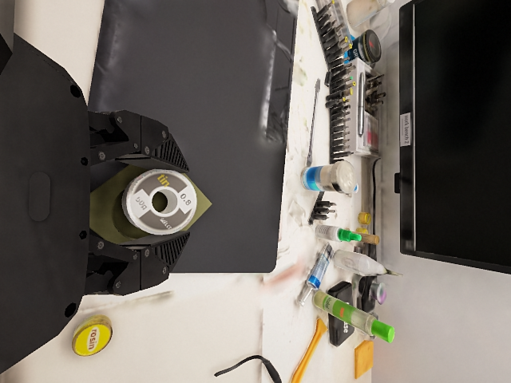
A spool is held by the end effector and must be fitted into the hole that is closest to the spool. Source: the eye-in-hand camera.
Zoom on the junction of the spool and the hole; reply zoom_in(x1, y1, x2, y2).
zoom_in(90, 120, 230, 260)
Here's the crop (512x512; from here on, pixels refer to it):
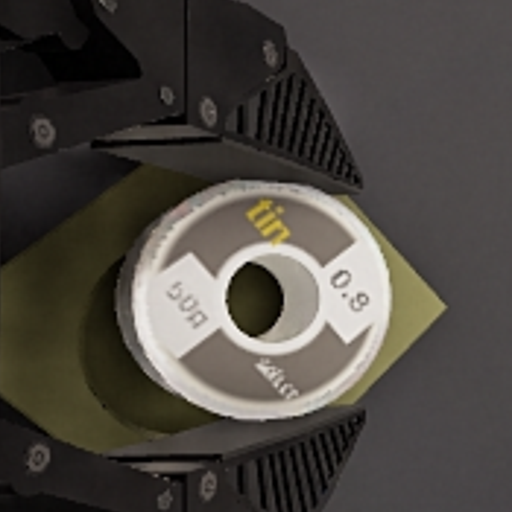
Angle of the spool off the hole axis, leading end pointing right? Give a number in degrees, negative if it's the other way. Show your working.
Leading end at [242, 299]
30 mm back along its center line: [274, 300]
If it were straight, that would be at [268, 303]
The difference has a component of 5.6 px right
At about 4.56 px/mm, that's 5.6 / 4.56 = 1.2 mm
Its tail end leans asin(1.2 / 30) = 2° that way, so its leading end points left
Answer: -2
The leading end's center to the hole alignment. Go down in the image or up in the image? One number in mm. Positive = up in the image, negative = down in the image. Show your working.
Leading end at [242, 299], hole at [210, 337]
Gap along the axis ≈ 3.9 mm
Pushed straight in, it lands at [239, 299]
Its miss has a component of 37.1 px up in the image
Scale that way ≈ 3.75 px/mm
Offset = 37.1 / 3.75 = 9.9 mm
Answer: -9.9
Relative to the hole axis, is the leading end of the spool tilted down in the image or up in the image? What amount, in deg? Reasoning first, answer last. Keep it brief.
Leading end at [242, 299]
30 mm back along its center line: [274, 300]
If it were straight, that would be at [268, 303]
The difference has a component of 2.4 px up in the image
At about 4.27 px/mm, that's 2.4 / 4.27 = 0.6 mm
Its tail end leans asin(0.6 / 30) = 1° that way, so its leading end points down in the image
Answer: 1° down
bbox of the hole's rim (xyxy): [77, 228, 323, 446]
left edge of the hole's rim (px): [76, 343]
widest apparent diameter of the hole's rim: 246 px
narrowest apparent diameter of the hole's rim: 218 px
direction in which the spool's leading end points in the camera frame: [-0.62, 0.03, 0.79]
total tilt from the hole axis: 3°
